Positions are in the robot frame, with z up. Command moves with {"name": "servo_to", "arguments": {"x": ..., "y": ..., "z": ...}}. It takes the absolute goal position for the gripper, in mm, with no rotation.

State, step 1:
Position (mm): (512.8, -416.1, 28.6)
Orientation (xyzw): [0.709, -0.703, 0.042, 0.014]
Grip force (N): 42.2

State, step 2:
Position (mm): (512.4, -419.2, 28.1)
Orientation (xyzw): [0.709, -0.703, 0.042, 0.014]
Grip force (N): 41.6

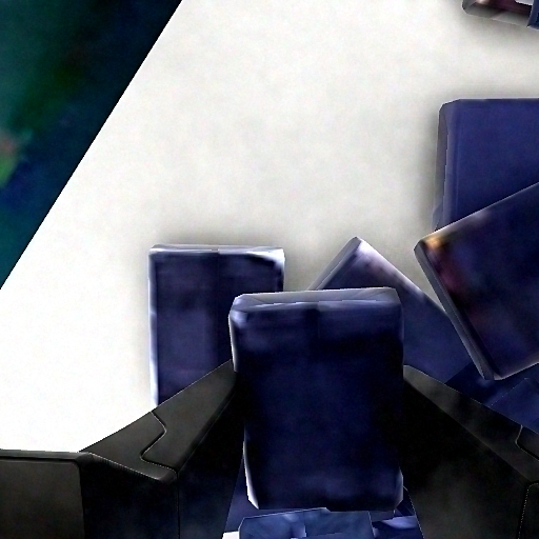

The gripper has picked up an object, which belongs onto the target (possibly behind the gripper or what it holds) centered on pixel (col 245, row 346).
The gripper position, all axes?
(512.4, -419.2, 28.1)

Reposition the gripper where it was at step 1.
{"name": "servo_to", "arguments": {"x": 512.8, "y": -416.1, "z": 28.6}}

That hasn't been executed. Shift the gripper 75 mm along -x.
{"name": "servo_to", "arguments": {"x": 437.4, "y": -419.2, "z": 28.1}}
